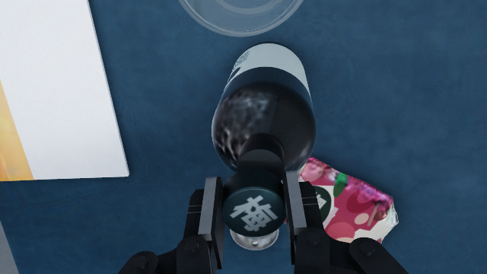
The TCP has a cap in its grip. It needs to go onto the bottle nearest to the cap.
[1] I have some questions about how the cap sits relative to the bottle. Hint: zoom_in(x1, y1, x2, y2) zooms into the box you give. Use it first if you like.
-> zoom_in(170, 100, 290, 220)
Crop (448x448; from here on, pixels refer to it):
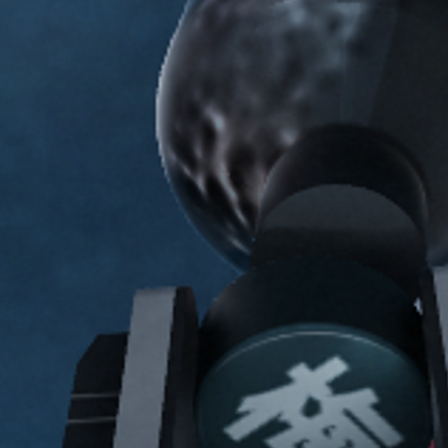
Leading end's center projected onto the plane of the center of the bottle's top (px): (318, 299)
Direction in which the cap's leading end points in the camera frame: [0.01, -0.50, 0.86]
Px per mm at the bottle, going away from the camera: 6.5
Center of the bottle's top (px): (338, 264)
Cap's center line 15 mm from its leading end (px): (314, 426)
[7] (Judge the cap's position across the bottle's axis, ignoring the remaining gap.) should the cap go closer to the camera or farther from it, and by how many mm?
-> closer to the camera, 5.7 mm
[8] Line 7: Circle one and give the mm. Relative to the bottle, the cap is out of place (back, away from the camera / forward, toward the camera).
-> Back, away from the camera, 5.7 mm
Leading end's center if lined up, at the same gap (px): (333, 312)
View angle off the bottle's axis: 28.3°
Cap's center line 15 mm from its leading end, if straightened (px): (305, 414)
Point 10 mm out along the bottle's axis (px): (334, 300)
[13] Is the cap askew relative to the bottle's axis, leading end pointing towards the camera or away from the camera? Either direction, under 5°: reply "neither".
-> Towards
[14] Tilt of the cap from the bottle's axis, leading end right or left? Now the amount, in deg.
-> Left, 4.6°
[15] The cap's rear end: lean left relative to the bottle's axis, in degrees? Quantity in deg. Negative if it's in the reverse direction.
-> -4.6
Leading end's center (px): (312, 348)
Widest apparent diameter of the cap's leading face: 230 px
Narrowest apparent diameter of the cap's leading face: 182 px
